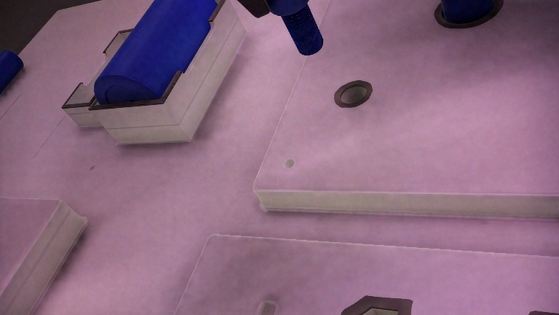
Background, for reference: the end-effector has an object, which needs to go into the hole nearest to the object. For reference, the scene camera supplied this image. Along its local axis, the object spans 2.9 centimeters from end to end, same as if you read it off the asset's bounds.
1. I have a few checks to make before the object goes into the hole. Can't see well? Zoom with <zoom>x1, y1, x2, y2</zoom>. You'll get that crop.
<zoom>240, 0, 400, 160</zoom>
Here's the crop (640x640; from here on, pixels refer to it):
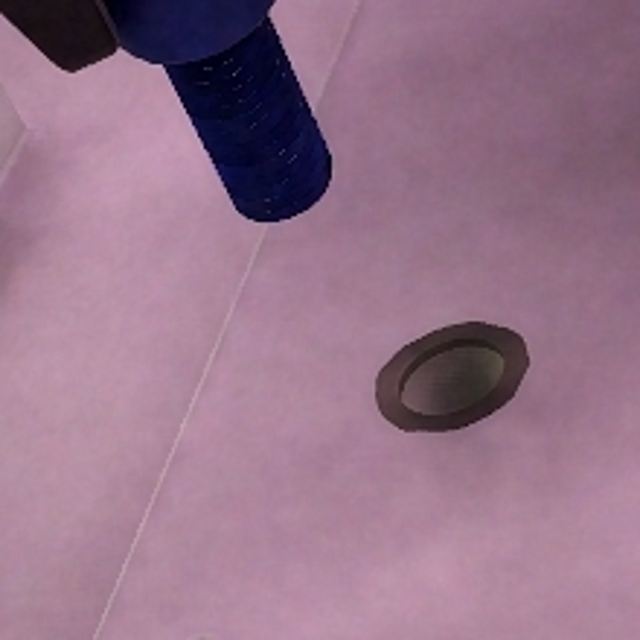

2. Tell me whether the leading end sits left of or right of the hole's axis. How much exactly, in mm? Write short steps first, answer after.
Leading end at (283, 183), hole at (450, 376)
Gap along the axis ≈ 20.4 mm
Pushed straight in, it lands at (369, 378)
Its miss has a component of 76.3 px left
Scale that way ≈ 12.41 px/mm
Offset = 76.3 / 12.41 = 6.1 mm
Answer: 6.1 mm left

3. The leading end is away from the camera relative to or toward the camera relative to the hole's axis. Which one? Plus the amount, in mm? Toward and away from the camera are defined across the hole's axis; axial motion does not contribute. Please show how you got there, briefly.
Leading end at (283, 183), hole at (450, 376)
Gap along the axis ≈ 20.4 mm
Pushed straight in, it lands at (369, 378)
Its miss has a component of 30.8 px away from the camera
Scale that way ≈ 7.68 px/mm
Offset = 30.8 / 7.68 = 4.0 mm
Answer: 4.0 mm away

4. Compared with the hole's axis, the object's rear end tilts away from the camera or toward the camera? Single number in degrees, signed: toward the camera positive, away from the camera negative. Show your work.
If it were straight, the object would be seen about 57° from end-on
It's seen about 44° from end-on
Its rear end leans 57 - 44 = 13° toward the camera, so its leading end points away from the camera
Answer: 13

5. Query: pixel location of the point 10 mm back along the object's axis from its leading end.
(244, 94)

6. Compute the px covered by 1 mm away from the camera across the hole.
7.8

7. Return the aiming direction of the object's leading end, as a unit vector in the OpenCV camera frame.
[0.33, 0.47, 0.82]

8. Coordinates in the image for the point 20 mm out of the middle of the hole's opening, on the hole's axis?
(372, 181)

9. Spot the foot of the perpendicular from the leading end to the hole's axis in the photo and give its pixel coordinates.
(370, 176)
